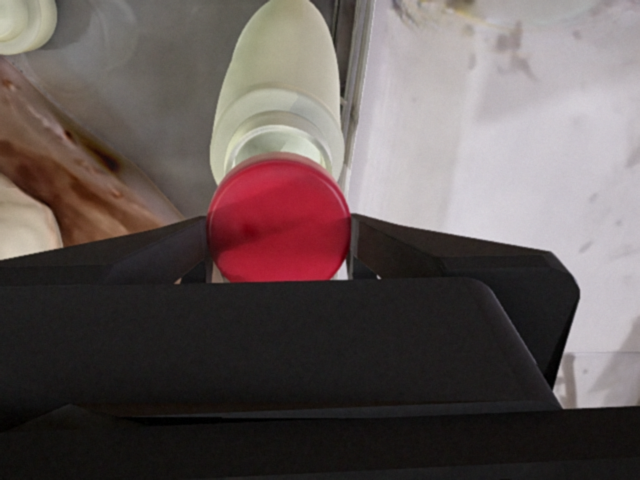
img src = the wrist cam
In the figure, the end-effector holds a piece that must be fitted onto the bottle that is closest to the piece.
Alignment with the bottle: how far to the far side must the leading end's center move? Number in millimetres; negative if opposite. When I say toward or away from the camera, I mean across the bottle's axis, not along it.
-6.5

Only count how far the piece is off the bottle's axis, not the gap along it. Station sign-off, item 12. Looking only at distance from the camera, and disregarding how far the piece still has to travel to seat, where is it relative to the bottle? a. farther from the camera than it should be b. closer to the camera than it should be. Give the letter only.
a

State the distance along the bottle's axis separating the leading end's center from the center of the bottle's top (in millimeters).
16.3 mm

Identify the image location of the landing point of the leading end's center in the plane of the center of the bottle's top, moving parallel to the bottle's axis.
(278, 198)

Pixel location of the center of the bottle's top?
(278, 178)

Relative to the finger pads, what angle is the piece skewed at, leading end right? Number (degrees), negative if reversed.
0

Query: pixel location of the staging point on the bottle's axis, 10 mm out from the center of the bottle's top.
(279, 190)

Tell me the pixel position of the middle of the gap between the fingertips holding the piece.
(279, 236)

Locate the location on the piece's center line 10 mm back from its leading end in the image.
(279, 230)

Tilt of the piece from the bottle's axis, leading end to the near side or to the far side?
Far side

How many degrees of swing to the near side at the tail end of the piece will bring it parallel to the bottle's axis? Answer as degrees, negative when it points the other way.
-8

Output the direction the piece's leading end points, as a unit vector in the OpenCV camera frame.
[-0.07, -0.30, 0.95]

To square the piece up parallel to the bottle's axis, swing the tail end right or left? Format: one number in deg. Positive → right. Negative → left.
1

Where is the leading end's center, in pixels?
(279, 220)

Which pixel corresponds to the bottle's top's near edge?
(276, 123)
